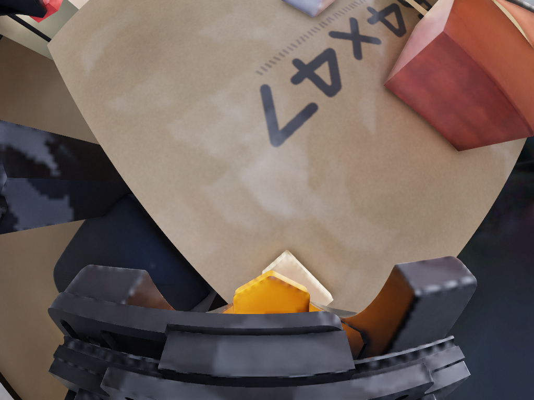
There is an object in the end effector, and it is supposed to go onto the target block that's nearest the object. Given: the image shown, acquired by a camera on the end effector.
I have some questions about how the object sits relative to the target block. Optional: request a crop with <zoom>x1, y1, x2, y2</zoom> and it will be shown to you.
<zoom>160, 190, 370, 400</zoom>
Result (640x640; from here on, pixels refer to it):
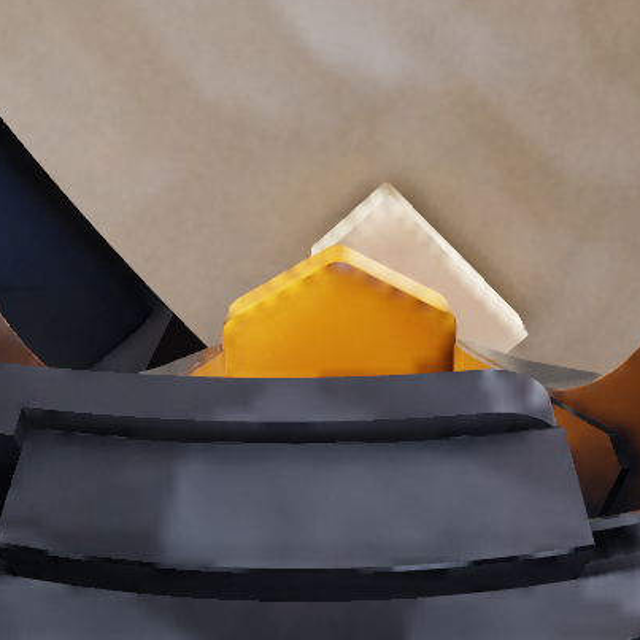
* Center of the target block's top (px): (423, 303)
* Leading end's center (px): (339, 358)
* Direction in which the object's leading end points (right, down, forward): [0.00, 0.06, 1.00]
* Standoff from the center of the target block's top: 34 mm
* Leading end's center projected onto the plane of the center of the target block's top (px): (338, 299)
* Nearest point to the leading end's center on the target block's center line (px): (440, 361)
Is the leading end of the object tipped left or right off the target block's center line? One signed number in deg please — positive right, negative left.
-1
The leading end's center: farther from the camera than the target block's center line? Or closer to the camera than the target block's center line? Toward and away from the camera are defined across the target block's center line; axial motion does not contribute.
Closer
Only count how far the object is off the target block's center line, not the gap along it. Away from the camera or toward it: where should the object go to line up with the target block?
Away from it
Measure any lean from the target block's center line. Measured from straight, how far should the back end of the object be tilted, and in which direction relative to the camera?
5°, away from the camera
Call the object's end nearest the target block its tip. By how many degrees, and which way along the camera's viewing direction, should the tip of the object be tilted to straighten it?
5° toward the camera
